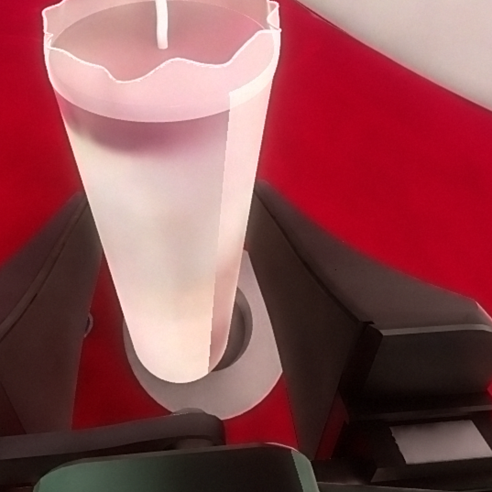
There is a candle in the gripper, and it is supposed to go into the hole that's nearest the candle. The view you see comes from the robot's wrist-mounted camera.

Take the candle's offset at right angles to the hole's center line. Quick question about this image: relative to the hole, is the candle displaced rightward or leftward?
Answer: It's displaced leftward.
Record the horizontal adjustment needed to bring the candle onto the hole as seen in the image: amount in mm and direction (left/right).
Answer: 14.4 mm right
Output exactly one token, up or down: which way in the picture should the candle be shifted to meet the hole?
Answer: up
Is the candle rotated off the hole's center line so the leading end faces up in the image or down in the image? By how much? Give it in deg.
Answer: down, 14 deg
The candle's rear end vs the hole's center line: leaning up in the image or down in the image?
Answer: up
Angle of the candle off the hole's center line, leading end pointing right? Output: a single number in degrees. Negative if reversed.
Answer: 1
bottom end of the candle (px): (180, 330)
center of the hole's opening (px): (206, 319)
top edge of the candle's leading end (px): (181, 285)
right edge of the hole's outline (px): (252, 319)
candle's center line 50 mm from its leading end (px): (177, 282)
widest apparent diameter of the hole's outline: 99 px
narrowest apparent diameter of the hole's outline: 91 px
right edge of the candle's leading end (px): (227, 329)
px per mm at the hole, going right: 1.8
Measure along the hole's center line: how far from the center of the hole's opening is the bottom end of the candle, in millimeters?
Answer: Can't tell exactly from nearly end-on: probably 0 to 21 mm. A side view would settle it.
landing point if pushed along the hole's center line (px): (180, 332)
